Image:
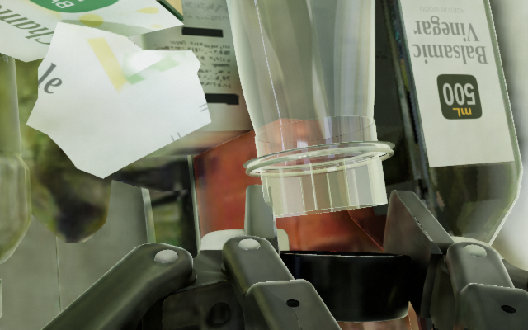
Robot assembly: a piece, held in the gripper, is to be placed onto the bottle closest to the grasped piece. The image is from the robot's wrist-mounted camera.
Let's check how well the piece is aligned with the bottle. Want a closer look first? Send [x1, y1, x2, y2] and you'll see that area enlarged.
[220, 100, 450, 330]
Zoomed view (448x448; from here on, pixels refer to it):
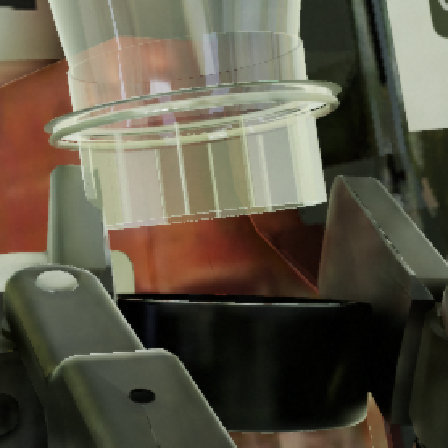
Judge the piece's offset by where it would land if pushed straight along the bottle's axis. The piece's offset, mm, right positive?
1.6 mm
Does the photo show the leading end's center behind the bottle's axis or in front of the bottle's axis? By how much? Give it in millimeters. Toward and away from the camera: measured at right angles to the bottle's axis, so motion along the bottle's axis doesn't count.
Unclear from this view: somewhere between 18.0 mm in front and 12.0 mm behind. I'd look again from closer, or from another side.
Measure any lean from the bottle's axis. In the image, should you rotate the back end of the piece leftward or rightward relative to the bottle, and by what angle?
Rightward, 8°
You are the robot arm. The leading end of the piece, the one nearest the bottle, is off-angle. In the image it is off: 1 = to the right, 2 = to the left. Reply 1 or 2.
1
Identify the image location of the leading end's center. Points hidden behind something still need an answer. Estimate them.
(225, 297)
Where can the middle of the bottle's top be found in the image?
(204, 216)
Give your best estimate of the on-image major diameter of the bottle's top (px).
238 px
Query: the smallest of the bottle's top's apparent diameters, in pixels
8 px
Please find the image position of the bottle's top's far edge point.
(205, 219)
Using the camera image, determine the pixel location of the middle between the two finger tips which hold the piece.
(206, 222)
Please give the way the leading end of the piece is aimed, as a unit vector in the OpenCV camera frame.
[0.03, -0.99, 0.12]
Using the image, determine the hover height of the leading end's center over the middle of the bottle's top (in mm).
12.0 mm
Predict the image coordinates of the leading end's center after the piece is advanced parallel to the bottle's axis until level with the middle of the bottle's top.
(215, 215)
